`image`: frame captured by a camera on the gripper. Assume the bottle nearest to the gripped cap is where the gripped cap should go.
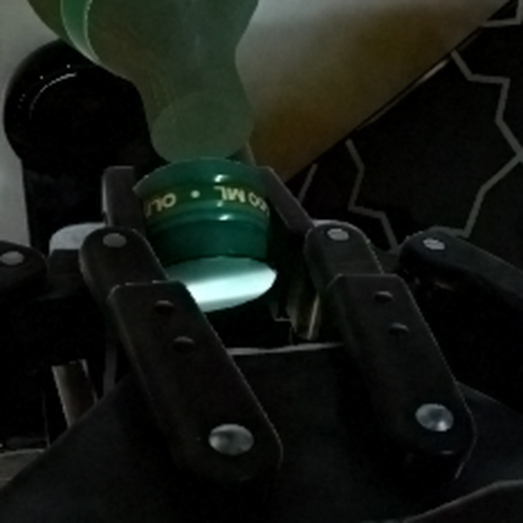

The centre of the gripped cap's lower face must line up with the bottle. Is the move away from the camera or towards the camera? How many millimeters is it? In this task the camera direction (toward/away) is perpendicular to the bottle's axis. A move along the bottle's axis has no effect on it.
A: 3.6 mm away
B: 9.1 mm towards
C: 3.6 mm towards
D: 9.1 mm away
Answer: C
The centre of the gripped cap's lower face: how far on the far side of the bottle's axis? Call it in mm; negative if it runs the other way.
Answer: 3.6
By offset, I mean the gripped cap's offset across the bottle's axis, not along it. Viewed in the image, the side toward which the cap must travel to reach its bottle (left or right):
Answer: Right
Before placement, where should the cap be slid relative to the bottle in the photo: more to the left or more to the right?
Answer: It should be slid more to the right.
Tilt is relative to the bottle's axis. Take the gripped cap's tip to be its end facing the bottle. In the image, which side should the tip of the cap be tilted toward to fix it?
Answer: Left
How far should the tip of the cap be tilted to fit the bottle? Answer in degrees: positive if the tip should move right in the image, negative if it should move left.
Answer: -6°
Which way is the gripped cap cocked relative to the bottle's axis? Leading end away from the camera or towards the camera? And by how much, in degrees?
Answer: 8° towards
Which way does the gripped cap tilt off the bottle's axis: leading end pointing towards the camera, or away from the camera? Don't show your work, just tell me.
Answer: towards
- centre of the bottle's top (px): x=203, y=130
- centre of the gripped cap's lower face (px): x=196, y=193
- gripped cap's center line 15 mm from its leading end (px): x=204, y=252
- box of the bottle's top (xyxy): [151, 90, 254, 166]
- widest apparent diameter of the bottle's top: 106 px
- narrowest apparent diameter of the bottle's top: 72 px
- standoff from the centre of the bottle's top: 14.9 mm
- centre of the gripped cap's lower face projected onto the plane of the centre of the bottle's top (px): x=184, y=146
